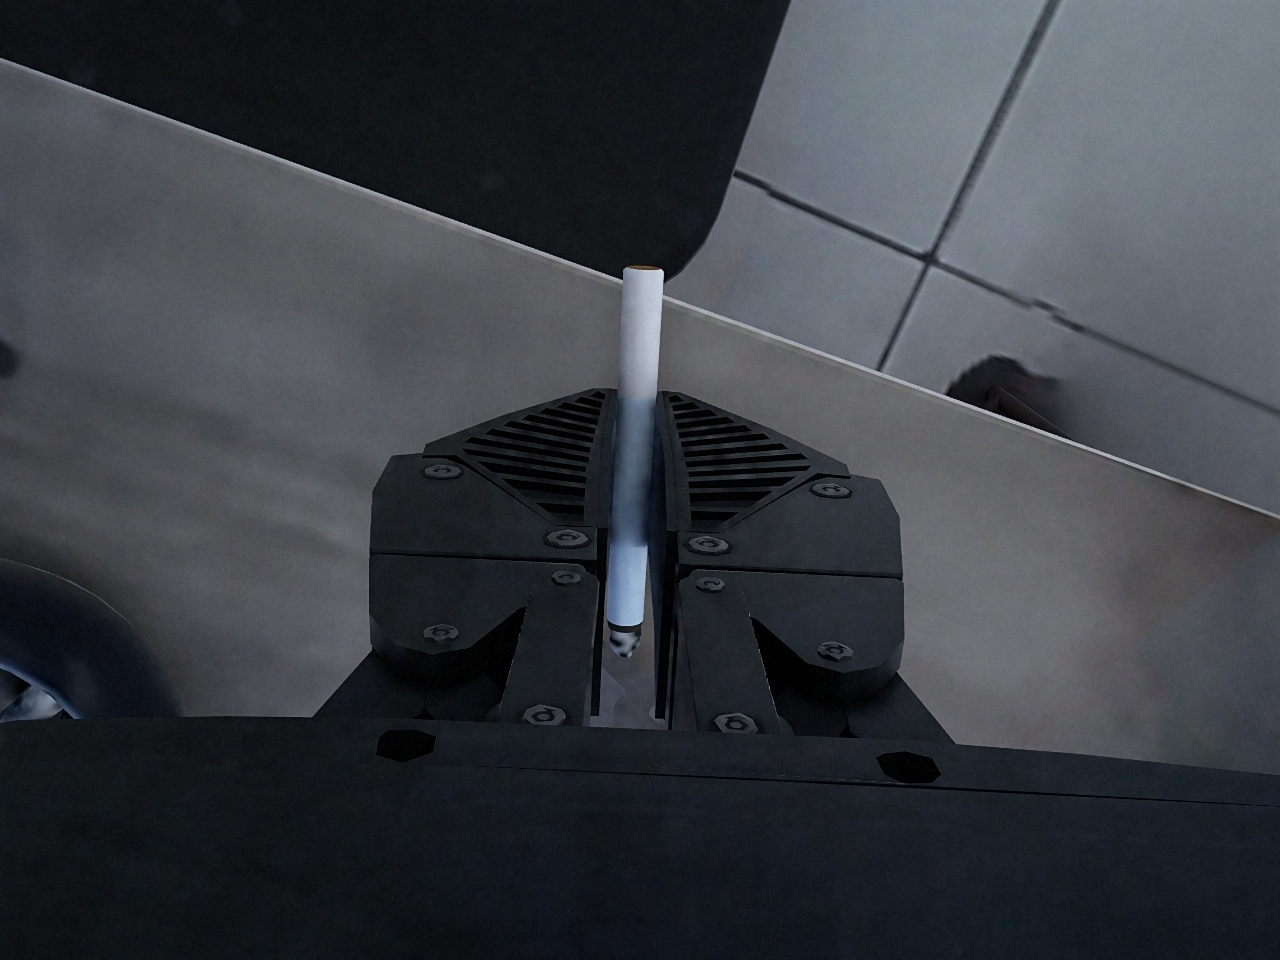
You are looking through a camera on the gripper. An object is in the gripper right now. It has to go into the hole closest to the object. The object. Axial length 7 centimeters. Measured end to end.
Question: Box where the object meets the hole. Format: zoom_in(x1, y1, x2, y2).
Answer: zoom_in(470, 500, 750, 780)
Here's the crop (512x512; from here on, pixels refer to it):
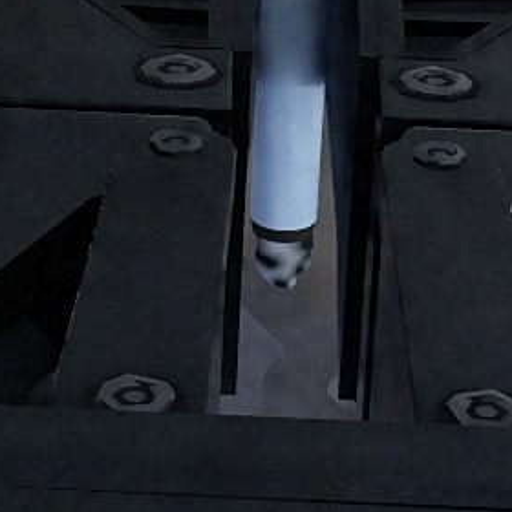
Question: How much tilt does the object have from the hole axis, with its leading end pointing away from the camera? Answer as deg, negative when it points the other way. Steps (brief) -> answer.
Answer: Leading end at (279, 283)
20 mm back along its center line: (289, 97)
If it were straight, that would be at (289, 92)
The difference has a component of 4.6 px toward the camera
At about 3.14 px/mm, that's 4.6 / 3.14 = 1.5 mm
Its back end leans asin(1.5 / 20) = 4° that way, so its leading end points away from the camera
Answer: 4
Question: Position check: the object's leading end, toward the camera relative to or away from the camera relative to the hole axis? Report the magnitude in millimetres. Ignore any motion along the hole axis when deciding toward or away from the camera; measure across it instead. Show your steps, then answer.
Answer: Leading end at (279, 283), hole at (383, 390)
Gap along the axis ≈ 5.3 mm
Pushed straight in, it lands at (277, 332)
Its miss has a component of 51.8 px away from the camera
Scale that way ≈ 4.43 px/mm
Offset = 51.8 / 4.43 = 11.7 mm
Answer: 11.7 mm away
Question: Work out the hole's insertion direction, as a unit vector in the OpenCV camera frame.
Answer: [-0.05, 0.97, 0.24]
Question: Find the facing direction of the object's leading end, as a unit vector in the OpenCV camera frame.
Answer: [-0.05, 0.95, 0.31]
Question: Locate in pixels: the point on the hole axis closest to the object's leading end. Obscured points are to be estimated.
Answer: (386, 339)
